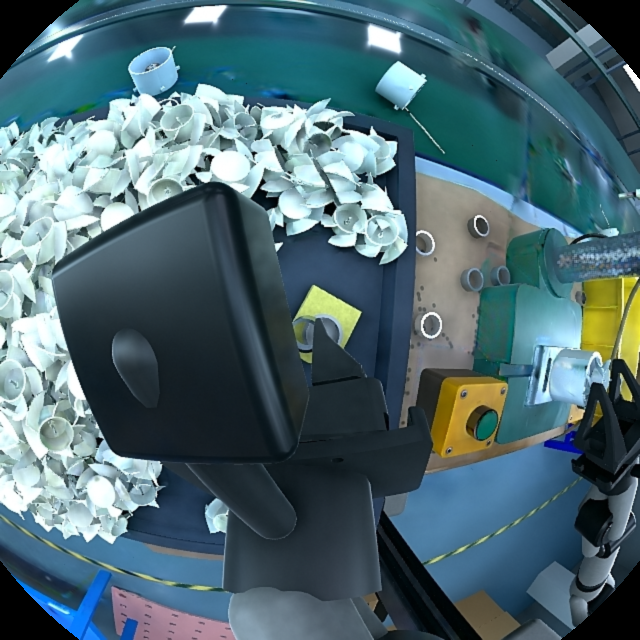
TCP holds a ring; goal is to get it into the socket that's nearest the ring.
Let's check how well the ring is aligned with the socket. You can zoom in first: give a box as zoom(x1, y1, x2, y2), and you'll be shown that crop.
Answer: zoom(240, 270, 340, 370)
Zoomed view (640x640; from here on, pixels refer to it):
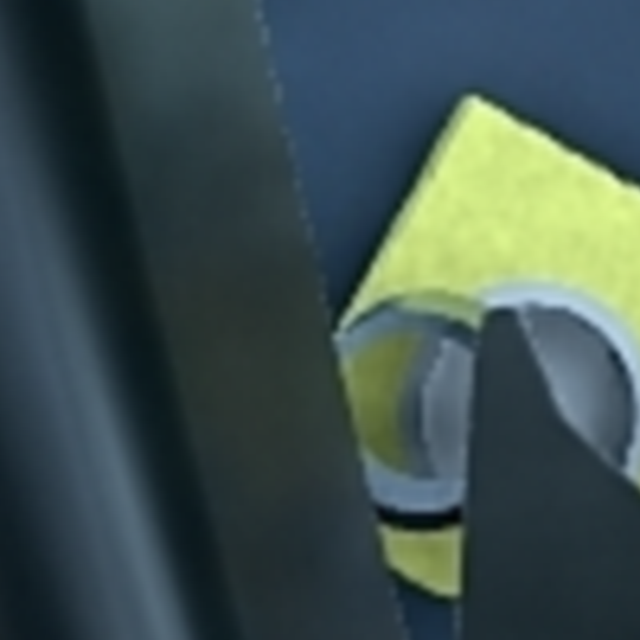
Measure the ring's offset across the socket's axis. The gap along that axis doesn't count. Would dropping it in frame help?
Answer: Yes
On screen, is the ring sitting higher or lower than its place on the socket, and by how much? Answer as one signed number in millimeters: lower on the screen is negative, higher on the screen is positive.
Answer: +2.6 mm
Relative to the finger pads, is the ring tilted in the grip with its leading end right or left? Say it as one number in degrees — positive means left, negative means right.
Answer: -2
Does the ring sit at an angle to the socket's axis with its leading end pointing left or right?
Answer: right
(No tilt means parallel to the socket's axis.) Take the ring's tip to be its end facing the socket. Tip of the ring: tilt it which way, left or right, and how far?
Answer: 17° to the left
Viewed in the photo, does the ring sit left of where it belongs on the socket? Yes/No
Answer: Yes
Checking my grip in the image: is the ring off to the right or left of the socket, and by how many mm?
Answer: Left, 12.8 mm
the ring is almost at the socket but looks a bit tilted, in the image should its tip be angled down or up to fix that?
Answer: its tip should be angled down.
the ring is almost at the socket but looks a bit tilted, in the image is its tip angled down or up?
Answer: its tip is angled up.
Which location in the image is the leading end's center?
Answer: (432, 396)
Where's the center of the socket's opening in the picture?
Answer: (530, 414)
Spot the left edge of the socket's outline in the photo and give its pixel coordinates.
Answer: (421, 415)
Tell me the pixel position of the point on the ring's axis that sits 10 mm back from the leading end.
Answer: (417, 420)
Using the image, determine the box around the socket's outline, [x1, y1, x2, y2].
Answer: [422, 304, 636, 522]
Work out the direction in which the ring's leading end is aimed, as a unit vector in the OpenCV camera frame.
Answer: [0.11, -0.20, 0.97]
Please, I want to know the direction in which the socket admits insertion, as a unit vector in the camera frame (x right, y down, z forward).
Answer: [-0.20, -0.01, 0.98]
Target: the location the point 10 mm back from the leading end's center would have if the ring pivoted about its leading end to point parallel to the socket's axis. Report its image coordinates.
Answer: (447, 401)
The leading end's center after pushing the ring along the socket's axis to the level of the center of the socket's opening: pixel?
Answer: (420, 392)
